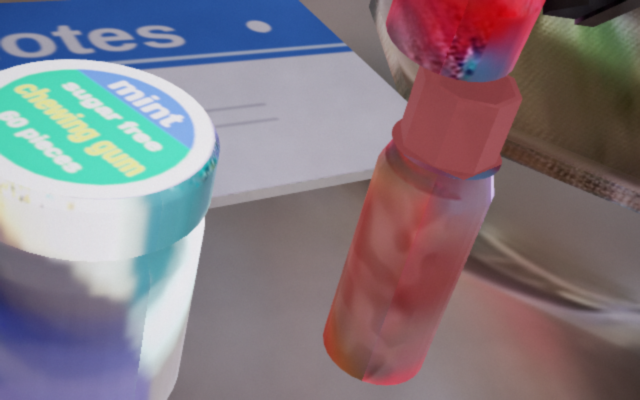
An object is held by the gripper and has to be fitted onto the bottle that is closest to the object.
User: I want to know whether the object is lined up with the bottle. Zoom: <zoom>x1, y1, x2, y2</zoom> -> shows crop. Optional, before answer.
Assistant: <zoom>230, 0, 550, 320</zoom>
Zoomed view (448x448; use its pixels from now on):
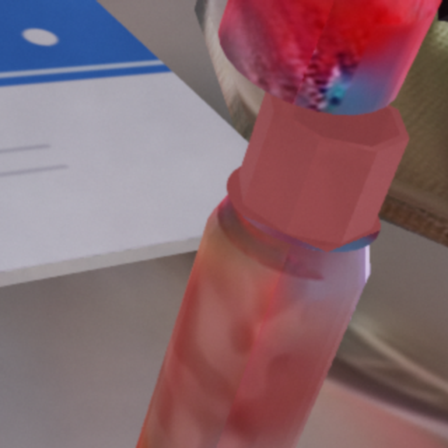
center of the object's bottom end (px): (308, 57)
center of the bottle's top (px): (337, 110)
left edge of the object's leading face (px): (220, 23)
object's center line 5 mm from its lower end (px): (320, 29)
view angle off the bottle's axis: 65°
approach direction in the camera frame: [-0.22, 0.78, 0.58]
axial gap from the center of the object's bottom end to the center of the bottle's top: 8 mm
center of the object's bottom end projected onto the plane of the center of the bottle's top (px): (292, 105)
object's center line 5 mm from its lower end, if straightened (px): (319, 27)
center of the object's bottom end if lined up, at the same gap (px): (355, 63)
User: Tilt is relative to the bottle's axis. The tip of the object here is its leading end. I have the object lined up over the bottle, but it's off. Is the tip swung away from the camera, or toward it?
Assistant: Away from the camera.
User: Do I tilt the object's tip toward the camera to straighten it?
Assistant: Yes.
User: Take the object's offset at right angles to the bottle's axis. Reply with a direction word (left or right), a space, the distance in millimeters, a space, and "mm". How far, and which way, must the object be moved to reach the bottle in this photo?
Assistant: right 7 mm
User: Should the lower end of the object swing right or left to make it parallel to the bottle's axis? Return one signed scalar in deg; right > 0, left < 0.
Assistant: 3
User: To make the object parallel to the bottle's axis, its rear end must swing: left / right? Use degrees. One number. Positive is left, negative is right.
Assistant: 3
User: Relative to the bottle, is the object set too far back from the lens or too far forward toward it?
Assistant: Too far forward toward the lens, 3 mm.
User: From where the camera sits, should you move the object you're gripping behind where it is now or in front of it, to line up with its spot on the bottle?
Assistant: Behind
